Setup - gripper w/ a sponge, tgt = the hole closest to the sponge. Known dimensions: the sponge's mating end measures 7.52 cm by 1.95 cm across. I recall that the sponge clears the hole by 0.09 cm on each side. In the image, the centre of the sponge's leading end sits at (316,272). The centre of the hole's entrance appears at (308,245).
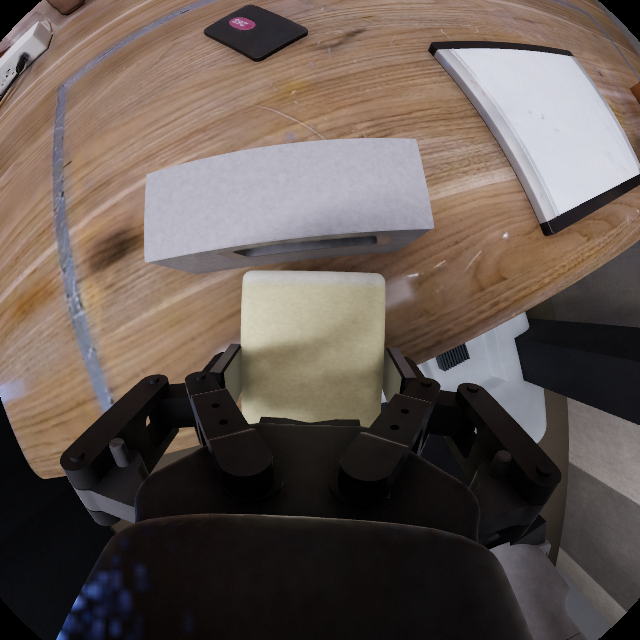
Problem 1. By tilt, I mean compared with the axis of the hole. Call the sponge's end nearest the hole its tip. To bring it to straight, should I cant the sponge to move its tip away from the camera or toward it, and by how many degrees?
Tip toward the camera, 4°
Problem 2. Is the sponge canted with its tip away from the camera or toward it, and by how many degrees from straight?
Tip away from the camera, 4°
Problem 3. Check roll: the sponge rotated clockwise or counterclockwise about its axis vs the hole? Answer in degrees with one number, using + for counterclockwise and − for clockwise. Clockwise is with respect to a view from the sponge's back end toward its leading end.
0
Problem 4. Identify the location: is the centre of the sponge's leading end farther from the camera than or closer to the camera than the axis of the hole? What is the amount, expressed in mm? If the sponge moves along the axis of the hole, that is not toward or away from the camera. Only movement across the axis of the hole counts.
Unclear from this view: somewhere between 2 mm closer and 9 mm farther. A closer look or another angle would help.
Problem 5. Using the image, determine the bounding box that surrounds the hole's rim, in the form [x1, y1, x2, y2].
[233, 236, 377, 256]
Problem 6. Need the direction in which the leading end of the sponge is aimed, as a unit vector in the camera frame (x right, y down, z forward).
[0.02, -1.00, 0.02]
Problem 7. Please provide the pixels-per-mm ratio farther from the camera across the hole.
0.4
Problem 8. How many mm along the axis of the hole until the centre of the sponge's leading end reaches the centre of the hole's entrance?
15 mm
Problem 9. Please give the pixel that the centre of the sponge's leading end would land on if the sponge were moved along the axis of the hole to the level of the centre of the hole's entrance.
(314,245)
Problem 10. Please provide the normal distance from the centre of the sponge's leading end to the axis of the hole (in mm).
3 mm
